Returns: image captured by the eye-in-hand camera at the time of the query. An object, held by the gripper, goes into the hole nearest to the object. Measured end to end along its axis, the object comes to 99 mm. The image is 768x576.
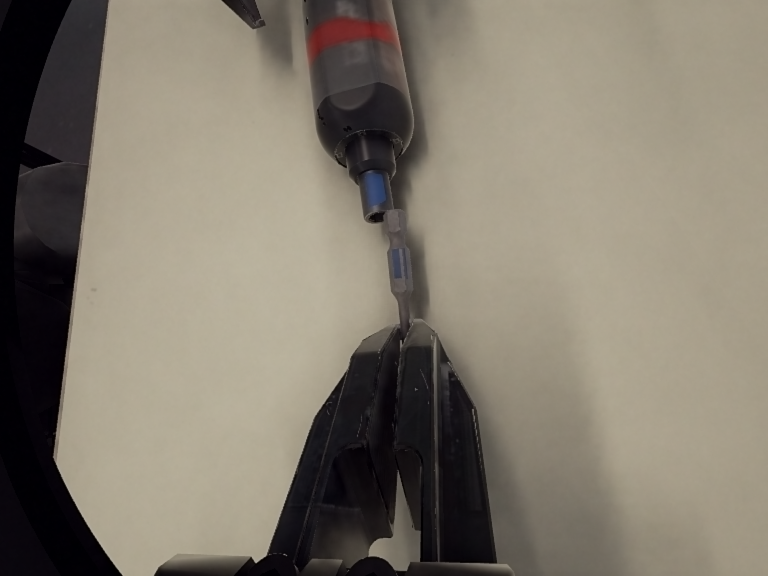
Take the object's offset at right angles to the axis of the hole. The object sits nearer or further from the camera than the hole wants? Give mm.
Nearer, 5.0 mm.

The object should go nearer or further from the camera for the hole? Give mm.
Further, 5.0 mm.

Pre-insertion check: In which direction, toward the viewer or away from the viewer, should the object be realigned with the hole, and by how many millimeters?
Away from the viewer, 5.0 mm

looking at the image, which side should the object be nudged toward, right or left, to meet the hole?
left

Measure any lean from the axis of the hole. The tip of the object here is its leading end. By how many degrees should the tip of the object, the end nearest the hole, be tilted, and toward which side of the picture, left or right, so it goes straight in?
3.2° to the left

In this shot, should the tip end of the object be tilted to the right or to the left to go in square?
It should be tilted to the left.

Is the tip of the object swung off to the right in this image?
Yes.

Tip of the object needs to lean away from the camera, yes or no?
Yes

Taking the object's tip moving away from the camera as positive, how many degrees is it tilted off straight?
-11.3°
